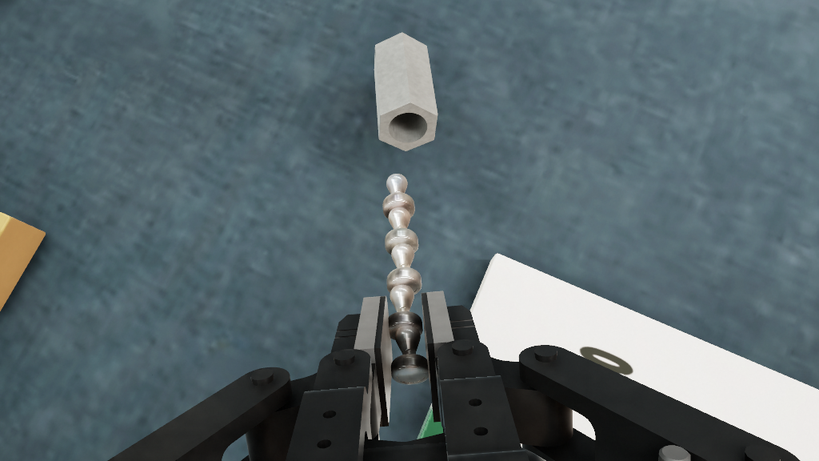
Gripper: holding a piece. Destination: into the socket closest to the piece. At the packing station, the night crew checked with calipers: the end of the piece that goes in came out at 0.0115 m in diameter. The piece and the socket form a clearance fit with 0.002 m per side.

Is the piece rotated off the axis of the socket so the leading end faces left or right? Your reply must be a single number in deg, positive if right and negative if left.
1

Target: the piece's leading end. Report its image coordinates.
(396, 178)

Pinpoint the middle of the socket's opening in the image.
(407, 128)

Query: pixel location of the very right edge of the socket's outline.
(427, 126)

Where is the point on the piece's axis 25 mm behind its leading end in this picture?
(400, 231)

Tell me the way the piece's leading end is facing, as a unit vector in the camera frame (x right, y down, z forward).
[-0.06, -0.78, 0.63]

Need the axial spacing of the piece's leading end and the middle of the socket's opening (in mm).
26.5

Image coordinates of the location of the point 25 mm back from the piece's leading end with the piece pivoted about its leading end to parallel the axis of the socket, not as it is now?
(401, 231)

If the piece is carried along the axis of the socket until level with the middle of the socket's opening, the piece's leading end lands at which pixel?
(392, 129)
